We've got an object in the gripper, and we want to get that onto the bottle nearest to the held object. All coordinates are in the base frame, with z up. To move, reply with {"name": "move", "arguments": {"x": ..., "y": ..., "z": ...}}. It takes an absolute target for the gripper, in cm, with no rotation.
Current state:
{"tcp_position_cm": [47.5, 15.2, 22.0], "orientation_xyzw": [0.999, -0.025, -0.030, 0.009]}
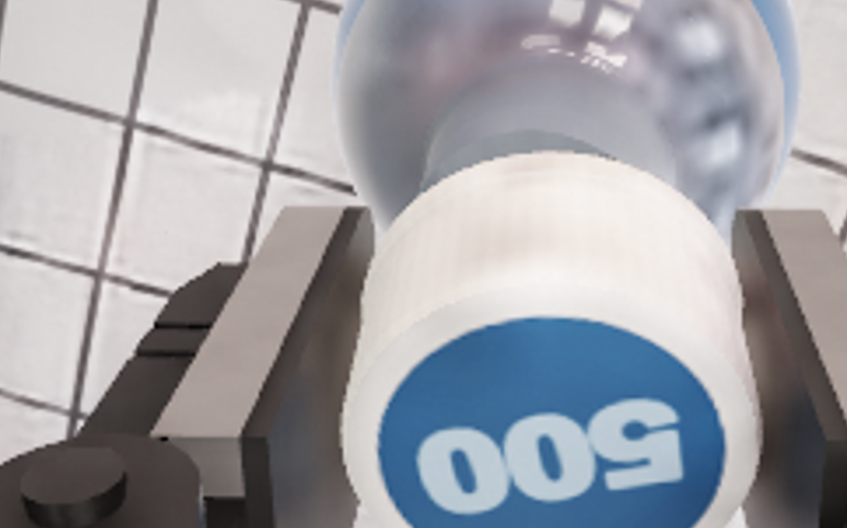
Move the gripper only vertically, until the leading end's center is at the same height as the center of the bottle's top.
{"name": "move", "arguments": {"x": 47.5, "y": 15.2, "z": 20.2}}

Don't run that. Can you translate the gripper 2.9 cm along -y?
{"name": "move", "arguments": {"x": 47.5, "y": 12.3, "z": 22.0}}
